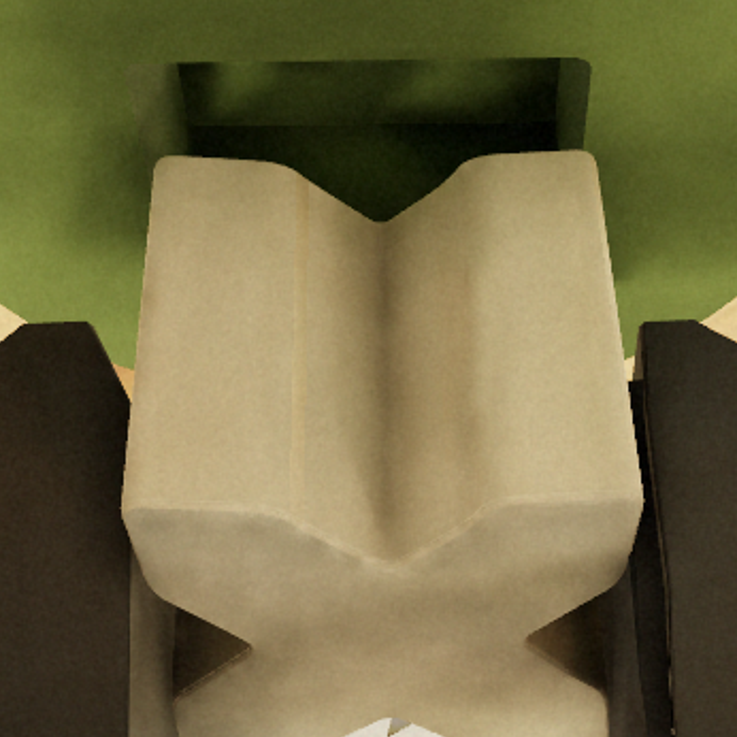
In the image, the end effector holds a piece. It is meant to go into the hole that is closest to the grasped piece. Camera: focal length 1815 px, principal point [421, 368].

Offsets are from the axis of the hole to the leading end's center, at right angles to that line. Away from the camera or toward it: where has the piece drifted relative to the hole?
Away from it

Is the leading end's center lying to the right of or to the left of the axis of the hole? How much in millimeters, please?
right, 1 mm

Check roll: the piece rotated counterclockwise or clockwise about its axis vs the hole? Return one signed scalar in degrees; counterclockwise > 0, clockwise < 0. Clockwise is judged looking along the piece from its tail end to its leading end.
-0.8

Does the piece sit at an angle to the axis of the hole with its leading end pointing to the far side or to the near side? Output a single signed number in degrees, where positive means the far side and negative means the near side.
+12.5

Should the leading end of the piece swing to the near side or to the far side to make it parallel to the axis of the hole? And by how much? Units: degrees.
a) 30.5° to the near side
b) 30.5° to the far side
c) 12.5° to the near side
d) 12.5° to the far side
c

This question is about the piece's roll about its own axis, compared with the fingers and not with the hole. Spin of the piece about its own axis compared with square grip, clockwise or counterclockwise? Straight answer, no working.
clockwise

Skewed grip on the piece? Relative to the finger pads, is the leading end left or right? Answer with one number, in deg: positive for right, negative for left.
0.0

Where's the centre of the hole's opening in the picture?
[367, 194]

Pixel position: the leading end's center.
[380, 302]

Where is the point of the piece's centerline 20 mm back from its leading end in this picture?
[387, 575]

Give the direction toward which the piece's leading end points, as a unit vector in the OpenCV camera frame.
[-0.03, -0.75, 0.66]

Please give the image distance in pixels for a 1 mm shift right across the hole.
16.7

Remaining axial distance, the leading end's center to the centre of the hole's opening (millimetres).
5 mm

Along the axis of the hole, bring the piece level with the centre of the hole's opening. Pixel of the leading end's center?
[380, 228]

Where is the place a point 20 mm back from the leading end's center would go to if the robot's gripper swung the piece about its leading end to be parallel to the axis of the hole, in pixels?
[383, 613]
